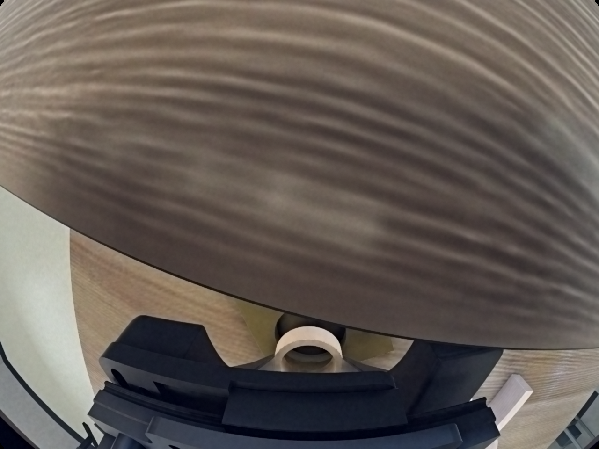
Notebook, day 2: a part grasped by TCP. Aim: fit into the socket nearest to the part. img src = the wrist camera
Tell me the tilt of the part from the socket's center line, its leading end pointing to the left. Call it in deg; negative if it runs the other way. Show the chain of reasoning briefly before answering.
Leading end at (308, 352)
10 mm back along its center line: (308, 361)
If it were straight, that would be at (307, 361)
The difference has a component of 0.9 px to the right
At about 1.64 px/mm, that's 0.9 / 1.64 = 0.5 mm
Its rear end leans asin(0.5 / 10) = 3° that way, so its leading end points to the left
So: 3

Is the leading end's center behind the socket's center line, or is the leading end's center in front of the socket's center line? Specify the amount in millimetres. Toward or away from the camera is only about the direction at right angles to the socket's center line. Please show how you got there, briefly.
Leading end at (308, 352), socket at (310, 335)
Gap along the axis ≈ 5.3 mm
Pushed straight in, it lands at (309, 347)
Its miss has a component of 11.9 px away from the viewer
Scale that way ≈ 1.21 px/mm
Offset = 11.9 / 1.21 = 9.8 mm
So: Behind, 9.8 mm

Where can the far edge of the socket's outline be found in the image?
(307, 362)

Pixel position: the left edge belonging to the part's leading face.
(276, 349)

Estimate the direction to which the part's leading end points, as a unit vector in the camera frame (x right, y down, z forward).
[0.04, -0.15, 0.99]

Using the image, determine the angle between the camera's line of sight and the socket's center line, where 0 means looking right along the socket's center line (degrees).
34°

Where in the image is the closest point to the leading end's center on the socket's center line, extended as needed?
(309, 340)
